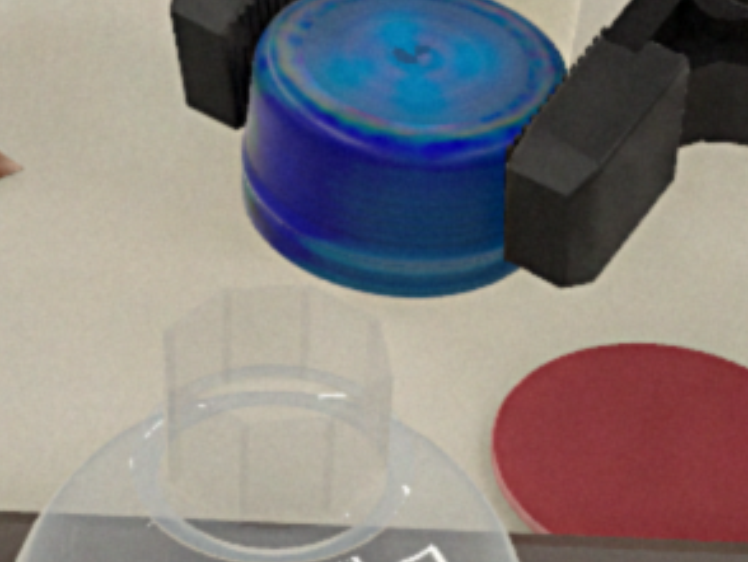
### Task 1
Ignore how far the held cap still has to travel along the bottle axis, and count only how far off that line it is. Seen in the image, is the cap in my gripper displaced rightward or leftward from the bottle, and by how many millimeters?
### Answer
Rightward, 11.8 mm
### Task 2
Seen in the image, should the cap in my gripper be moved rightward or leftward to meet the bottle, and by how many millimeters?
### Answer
Leftward, 11.8 mm
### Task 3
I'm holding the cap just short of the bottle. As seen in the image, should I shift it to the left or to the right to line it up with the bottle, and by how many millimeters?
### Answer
To the left, 11.8 mm
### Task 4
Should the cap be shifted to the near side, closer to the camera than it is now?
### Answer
No
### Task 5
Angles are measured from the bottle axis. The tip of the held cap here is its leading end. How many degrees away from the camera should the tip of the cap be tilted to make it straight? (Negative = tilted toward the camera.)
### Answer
-2.9°
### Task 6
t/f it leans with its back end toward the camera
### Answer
true
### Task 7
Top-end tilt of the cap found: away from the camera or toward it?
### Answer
The top end is tilted 2.9° toward the camera.
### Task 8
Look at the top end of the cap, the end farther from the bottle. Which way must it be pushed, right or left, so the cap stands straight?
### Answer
Left
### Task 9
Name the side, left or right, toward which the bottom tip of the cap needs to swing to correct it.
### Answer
right
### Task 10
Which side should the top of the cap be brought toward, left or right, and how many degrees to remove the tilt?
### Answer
Left, 2.9°
